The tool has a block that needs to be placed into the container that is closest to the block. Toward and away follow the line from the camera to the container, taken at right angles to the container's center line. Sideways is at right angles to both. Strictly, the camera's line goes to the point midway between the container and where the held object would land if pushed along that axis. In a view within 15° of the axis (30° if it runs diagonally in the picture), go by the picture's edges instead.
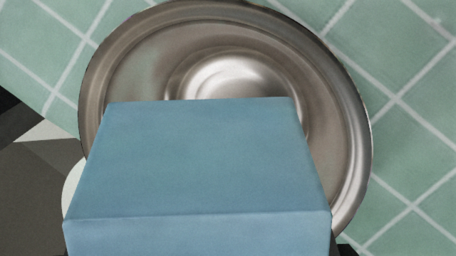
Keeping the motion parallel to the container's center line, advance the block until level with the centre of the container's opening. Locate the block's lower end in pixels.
(219, 149)
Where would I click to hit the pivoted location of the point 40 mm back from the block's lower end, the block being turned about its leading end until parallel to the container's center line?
(169, 239)
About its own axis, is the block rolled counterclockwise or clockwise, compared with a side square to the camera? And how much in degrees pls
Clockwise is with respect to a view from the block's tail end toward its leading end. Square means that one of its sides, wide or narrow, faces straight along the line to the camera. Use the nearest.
counterclockwise, 3 degrees
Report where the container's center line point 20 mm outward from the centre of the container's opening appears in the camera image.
(203, 172)
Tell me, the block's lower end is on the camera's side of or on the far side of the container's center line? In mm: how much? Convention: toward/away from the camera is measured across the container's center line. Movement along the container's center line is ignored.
camera's side, 1 mm
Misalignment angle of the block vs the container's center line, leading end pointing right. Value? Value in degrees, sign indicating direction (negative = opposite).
-15
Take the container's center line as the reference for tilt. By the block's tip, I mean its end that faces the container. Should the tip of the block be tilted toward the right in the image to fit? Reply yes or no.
yes
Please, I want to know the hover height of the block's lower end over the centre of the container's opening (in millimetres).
26 mm
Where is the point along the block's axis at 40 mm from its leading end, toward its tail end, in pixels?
(202, 246)
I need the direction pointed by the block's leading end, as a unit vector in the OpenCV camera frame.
[-0.04, -0.47, 0.88]
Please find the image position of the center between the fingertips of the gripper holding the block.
(202, 251)
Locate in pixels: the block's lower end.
(203, 178)
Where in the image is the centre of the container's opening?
(216, 150)
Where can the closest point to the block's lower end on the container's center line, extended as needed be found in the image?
(199, 179)
